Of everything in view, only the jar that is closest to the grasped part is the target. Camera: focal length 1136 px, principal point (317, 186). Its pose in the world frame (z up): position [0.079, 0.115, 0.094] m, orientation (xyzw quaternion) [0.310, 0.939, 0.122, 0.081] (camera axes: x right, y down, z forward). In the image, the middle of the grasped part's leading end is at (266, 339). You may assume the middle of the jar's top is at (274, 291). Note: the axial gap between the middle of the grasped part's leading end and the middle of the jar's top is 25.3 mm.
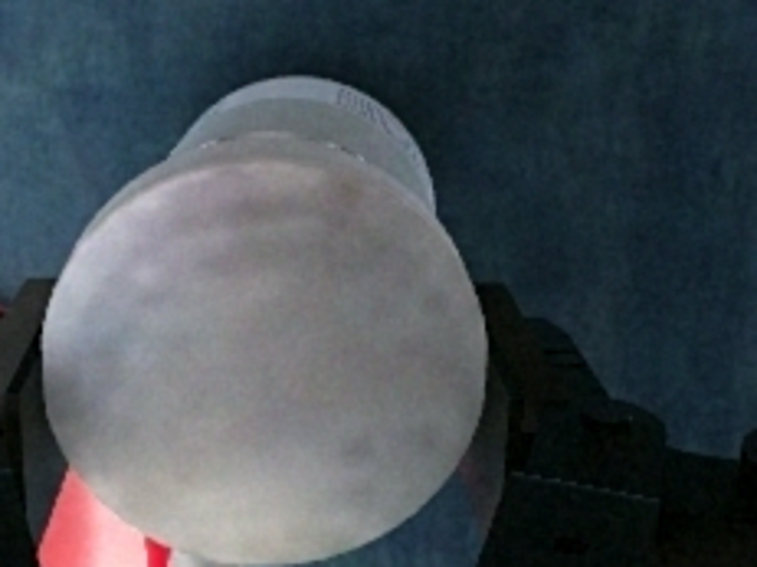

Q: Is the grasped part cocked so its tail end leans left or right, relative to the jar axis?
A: right

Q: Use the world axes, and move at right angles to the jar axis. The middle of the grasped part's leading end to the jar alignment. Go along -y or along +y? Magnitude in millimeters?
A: 1.7 mm +y

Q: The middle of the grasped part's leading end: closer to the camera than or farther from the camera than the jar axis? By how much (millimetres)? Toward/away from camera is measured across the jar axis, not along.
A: 4.1 mm closer

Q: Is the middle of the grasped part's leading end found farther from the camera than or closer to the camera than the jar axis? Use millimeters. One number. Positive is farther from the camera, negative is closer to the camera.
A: -4.1

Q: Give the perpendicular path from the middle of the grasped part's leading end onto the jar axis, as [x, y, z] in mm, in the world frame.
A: [3.8, 1.7, 0.0]

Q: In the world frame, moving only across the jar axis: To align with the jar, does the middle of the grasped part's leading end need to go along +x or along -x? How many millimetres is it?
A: 3.8 mm +x

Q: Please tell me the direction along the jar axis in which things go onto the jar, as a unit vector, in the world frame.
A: [0.00, 0.00, -1.00]

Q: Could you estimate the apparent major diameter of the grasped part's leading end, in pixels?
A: 420

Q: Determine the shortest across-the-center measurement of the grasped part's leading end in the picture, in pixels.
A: 383

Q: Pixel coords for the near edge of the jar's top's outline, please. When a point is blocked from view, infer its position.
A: (320, 137)

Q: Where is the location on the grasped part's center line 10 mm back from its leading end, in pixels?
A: (265, 376)

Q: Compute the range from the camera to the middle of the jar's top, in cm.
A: 16.7 cm

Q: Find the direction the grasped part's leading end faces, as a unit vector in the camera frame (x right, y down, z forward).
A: [-0.03, -0.29, 0.96]

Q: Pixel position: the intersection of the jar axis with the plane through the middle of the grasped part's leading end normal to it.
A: (251, 366)

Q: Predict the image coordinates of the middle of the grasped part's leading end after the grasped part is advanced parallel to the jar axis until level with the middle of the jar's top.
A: (287, 268)
